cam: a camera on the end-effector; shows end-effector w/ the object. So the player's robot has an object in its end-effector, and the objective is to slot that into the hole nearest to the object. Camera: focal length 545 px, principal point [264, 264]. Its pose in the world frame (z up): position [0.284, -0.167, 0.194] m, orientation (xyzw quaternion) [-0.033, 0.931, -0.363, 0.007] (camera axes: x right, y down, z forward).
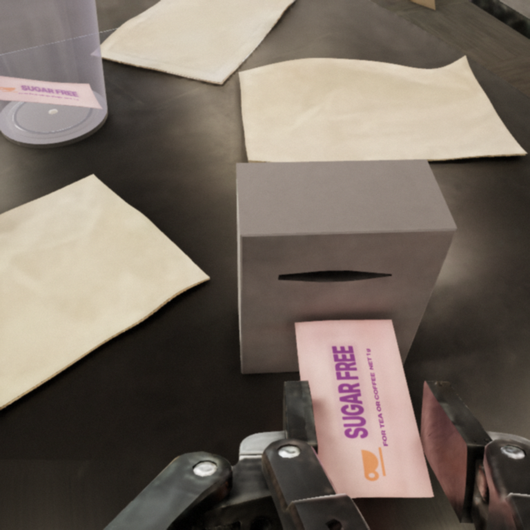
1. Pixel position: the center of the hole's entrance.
[335, 276]

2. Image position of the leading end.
[343, 320]

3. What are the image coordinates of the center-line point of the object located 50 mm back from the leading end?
[365, 456]

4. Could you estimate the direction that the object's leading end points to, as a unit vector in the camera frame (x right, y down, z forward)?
[-0.04, -0.74, 0.67]

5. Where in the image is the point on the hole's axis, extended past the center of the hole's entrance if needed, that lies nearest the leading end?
[336, 281]

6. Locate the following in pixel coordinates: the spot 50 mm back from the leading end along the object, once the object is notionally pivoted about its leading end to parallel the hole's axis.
[371, 455]

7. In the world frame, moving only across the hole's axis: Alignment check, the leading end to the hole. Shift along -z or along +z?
+z

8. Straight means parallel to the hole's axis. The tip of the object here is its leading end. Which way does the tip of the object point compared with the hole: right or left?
Right

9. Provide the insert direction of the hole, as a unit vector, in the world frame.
[0.13, -0.99, 0.00]

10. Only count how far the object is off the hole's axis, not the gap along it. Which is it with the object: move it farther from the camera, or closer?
Move it closer to the camera, 22.3 mm.

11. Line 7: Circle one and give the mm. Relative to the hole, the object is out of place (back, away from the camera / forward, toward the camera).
Back, away from the camera, 22.3 mm

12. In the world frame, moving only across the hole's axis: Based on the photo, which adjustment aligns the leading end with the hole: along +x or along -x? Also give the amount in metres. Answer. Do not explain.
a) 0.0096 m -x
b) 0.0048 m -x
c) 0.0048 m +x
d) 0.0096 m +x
c

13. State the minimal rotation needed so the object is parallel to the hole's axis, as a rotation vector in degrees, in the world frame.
[0, 0, 2]
